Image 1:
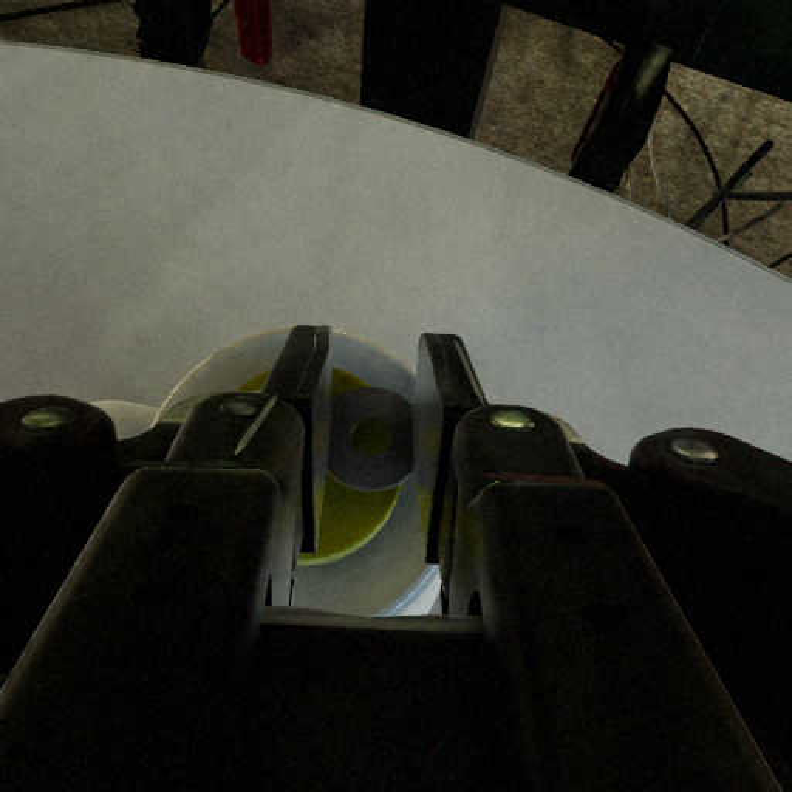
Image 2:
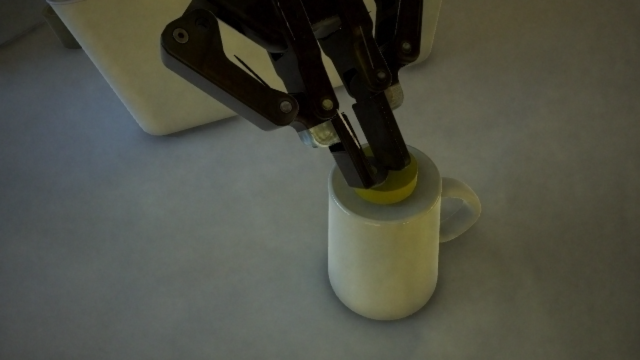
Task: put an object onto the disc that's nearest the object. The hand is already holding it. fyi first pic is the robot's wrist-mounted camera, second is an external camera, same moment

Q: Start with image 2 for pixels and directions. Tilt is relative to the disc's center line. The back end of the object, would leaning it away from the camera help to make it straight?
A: Yes
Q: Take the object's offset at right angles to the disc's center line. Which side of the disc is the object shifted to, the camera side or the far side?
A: The camera side, 9.2 mm.
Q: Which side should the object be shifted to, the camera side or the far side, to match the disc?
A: The far side, 9.2 mm.
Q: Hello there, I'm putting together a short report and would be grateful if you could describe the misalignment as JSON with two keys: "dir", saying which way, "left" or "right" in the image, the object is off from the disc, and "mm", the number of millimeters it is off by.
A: {"dir": "left", "mm": 7.4}
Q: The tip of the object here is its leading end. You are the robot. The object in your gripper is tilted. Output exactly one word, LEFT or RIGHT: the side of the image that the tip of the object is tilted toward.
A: LEFT
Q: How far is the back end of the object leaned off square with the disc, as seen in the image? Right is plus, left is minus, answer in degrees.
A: 5°
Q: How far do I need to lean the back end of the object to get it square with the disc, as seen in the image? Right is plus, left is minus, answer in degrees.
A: -5°
